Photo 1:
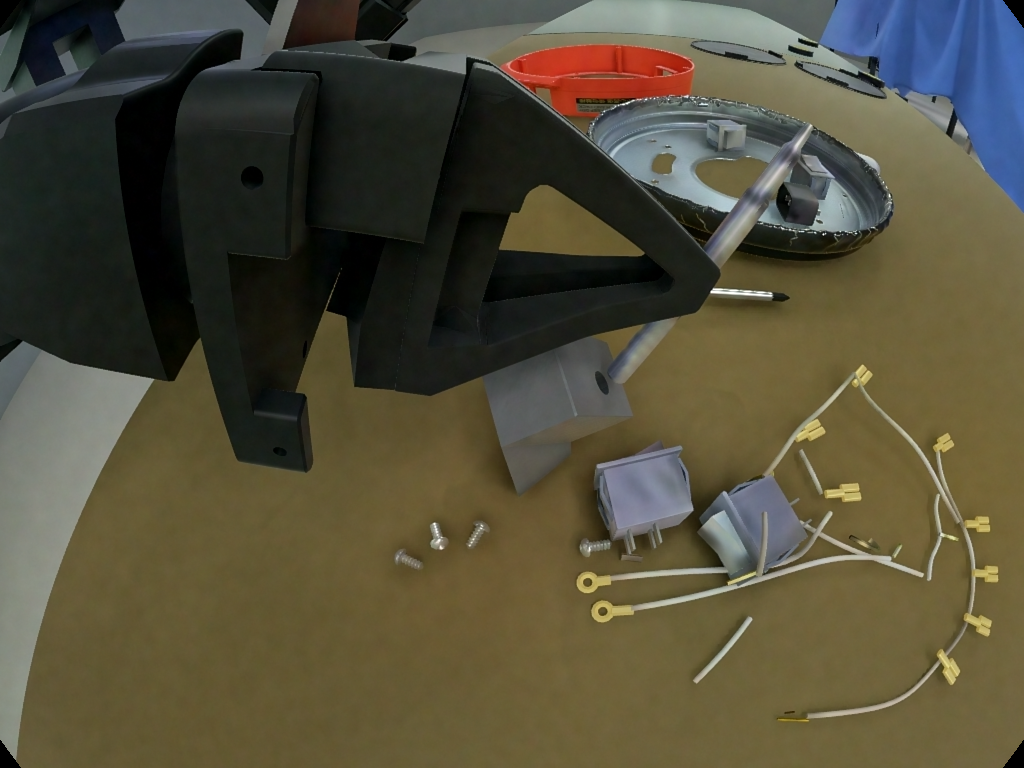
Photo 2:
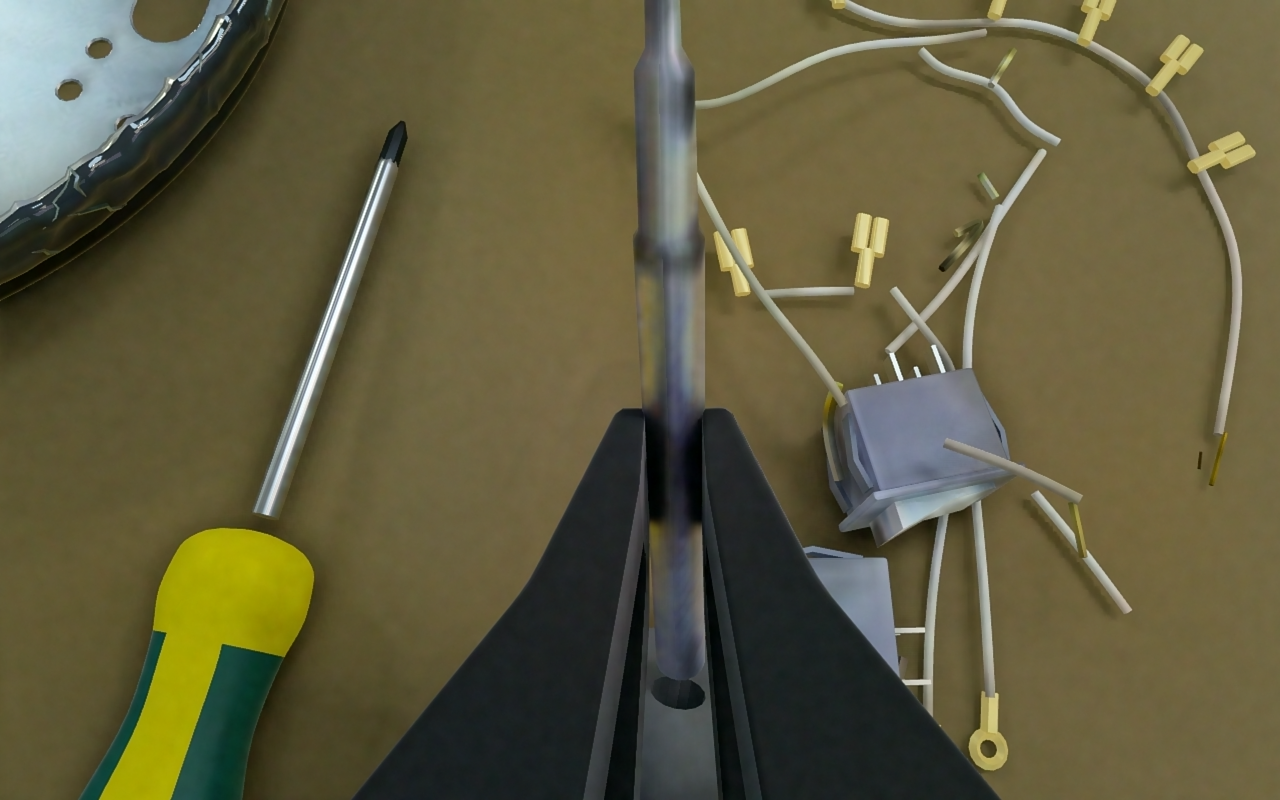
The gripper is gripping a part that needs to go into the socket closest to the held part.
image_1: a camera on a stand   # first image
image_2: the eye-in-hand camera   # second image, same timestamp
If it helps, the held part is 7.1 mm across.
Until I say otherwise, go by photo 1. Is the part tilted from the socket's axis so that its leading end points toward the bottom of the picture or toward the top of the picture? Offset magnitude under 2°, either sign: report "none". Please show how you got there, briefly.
Leading end at (615, 376)
50 mm back along its center line: (716, 251)
If it were straight, that would be at (761, 307)
The difference has a component of 67.0 px toward the top of the picture
At about 3.67 px/mm, that's 67.0 / 3.67 = 18.3 mm
Its rear end leans asin(18.3 / 50) = 21° that way, so its leading end points toward the bottom of the picture
So: Down

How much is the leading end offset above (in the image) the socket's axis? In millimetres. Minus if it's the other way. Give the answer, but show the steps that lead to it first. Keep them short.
Leading end at (615, 376), socket at (602, 382)
Gap along the axis ≈ 4.7 mm
Pushed straight in, it lands at (602, 382)
Its miss has a component of 0.2 px toward the top of the picture
Scale that way ≈ 3.14 px/mm
Offset = 0.2 / 3.14 = 0.1 mm
So: +0.1

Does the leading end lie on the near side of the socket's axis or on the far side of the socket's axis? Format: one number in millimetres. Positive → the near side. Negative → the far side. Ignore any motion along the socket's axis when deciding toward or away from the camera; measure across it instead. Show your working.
Photo 1: leading end at (615, 376), socket at (602, 382)
Photo 2: leading end at (680, 662), socket at (677, 692)
Let g be the gap along the axis, d the offset away from photo 1's camera, and s the offset downward in photo 1
s ≈ -0.1 mm
In photo 1 it looks 4.6 mm out along the axis: 0.93 g + 0.37 d = 4.6
In photo 2 it looks -0.3 mm across the axis (right is positive): -0.72 d + 0.69 s = -0.3
Solving: g = 4.8 mm, d = 0.3 mm
So: -0.3

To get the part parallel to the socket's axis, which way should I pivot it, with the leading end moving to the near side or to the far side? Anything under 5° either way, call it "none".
Near side
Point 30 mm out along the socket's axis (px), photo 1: (686, 343)
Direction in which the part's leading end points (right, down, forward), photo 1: [-0.44, 0.65, 0.62]
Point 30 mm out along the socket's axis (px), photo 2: (710, 505)
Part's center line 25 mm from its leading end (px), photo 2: (677, 545)
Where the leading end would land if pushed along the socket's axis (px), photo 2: (675, 690)
